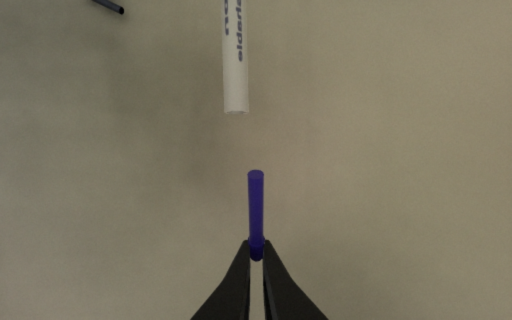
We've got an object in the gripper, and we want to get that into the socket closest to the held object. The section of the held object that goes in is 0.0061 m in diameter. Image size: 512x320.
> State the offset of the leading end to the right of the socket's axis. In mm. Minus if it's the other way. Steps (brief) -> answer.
Leading end at (255, 174), socket at (236, 112)
Gap along the axis ≈ 21.6 mm
Pushed straight in, it lands at (254, 113)
Its miss has a component of 17.7 px to the right
Scale that way ≈ 2.9 px/mm
Offset = 17.7 / 2.9 = 6.1 mm
Answer: 6.1
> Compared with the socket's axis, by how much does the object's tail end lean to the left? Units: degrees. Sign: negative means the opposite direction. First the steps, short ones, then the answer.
Leading end at (255, 174)
30 mm back along its center line: (256, 229)
If it were straight, that would be at (257, 254)
The difference has a component of 0.9 px to the right
At about 2.47 px/mm, that's 0.9 / 2.47 = 0.4 mm
Its tail end leans asin(0.4 / 30) = 1° that way, so its leading end points to the left
Answer: -1
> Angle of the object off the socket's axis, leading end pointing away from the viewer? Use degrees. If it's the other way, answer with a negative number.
-28
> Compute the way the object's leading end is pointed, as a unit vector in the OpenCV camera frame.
[-0.01, -0.85, -0.53]
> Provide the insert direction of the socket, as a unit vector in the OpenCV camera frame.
[-0.02, -1.00, -0.08]
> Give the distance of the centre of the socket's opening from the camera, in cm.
7.2 cm
